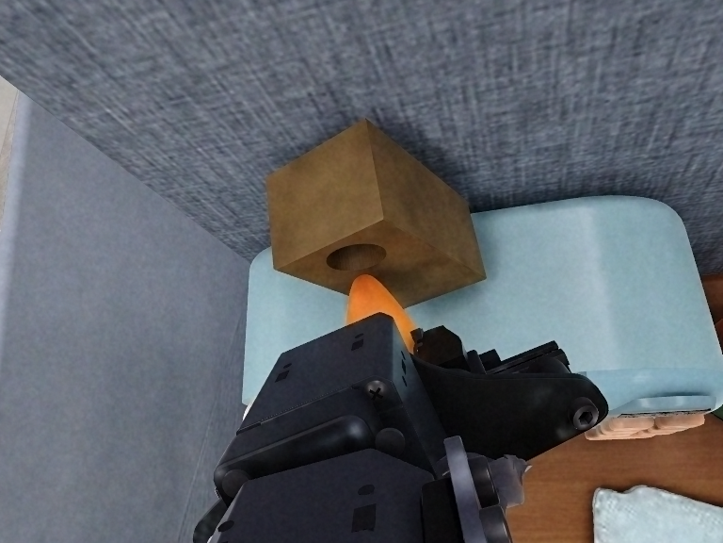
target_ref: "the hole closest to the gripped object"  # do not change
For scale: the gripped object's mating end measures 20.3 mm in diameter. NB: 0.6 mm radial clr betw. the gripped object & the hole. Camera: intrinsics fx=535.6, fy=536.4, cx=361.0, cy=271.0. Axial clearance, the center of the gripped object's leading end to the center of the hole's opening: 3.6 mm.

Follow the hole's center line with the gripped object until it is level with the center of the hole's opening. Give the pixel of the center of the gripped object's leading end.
x=360, y=266
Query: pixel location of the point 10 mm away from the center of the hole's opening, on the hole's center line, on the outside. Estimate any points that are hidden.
x=360, y=283
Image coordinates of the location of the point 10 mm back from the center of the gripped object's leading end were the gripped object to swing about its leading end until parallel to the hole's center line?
x=365, y=301
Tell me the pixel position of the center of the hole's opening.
x=356, y=257
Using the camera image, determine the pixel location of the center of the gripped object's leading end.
x=361, y=275
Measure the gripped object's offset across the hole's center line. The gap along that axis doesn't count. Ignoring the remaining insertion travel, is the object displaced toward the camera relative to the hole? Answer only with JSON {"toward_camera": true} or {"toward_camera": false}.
{"toward_camera": false}
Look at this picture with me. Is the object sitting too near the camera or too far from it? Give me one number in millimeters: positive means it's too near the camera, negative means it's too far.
-8.3 mm
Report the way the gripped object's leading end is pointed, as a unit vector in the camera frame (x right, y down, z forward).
[-0.26, -0.88, 0.40]
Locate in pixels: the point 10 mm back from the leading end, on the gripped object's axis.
x=369, y=300
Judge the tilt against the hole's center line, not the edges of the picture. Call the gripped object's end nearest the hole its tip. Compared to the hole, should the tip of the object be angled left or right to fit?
Right.
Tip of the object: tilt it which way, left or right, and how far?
7° to the right
